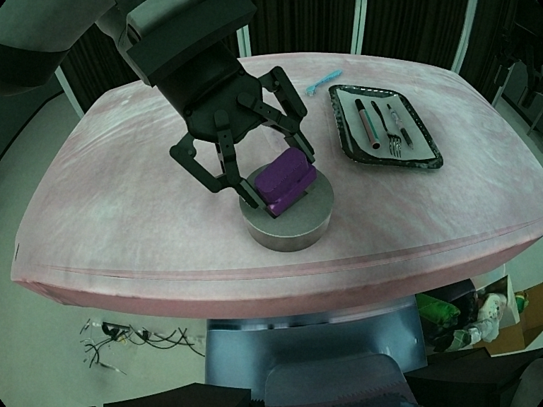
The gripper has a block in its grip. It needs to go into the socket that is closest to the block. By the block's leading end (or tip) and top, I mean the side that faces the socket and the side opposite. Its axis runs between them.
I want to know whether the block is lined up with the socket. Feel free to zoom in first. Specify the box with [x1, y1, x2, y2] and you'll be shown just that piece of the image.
[220, 120, 350, 250]
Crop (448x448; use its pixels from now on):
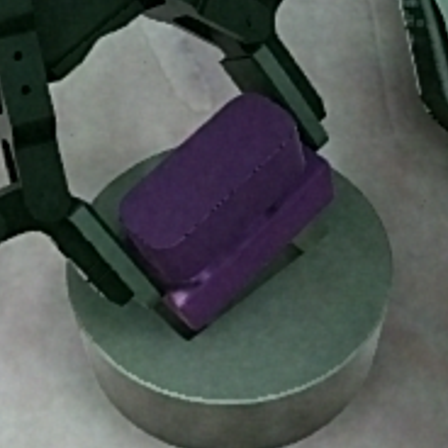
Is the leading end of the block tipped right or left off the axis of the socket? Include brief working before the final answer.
Leading end at [235, 234]
30 mm back along its center line: [213, 182]
If it were straight, that would be at [233, 170]
The difference has a component of 20.6 px left
At about 3.47 px/mm, that's 20.6 / 3.47 = 5.9 mm
Its top leans asin(5.9 / 30) = 11° that way, so its leading end points right
Answer: Right
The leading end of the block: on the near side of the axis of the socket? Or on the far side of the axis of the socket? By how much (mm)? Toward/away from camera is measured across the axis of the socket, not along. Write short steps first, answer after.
Leading end at [235, 234], socket at [229, 254]
Gap along the axis ≈ 11.6 mm
Pushed straight in, it lands at [235, 256]
Its miss has a component of 1.9 px to the near side
Scale that way ≈ 2.42 px/mm
Offset = 1.9 / 2.42 = 0.8 mm
Answer: Near side, 0.8 mm
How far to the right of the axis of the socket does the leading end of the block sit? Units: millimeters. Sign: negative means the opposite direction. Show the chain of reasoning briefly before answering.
Leading end at [235, 234], socket at [229, 254]
Gap along the axis ≈ 11.6 mm
Pushed straight in, it lands at [235, 256]
Its miss has a component of 6.3 px right
Scale that way ≈ 3.03 px/mm
Offset = 6.3 / 3.03 = 2.1 mm
Answer: +2.1
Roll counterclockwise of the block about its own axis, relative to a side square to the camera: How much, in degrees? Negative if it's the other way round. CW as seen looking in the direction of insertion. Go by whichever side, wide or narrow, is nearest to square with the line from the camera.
+25
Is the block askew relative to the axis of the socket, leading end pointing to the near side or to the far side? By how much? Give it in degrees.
Far side, 7°
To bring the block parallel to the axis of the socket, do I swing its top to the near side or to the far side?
Far side
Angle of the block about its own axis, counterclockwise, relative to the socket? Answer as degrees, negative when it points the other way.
0
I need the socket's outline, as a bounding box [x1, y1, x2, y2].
[122, 178, 332, 342]
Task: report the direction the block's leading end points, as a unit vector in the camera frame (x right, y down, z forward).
[0.27, 0.44, 0.86]
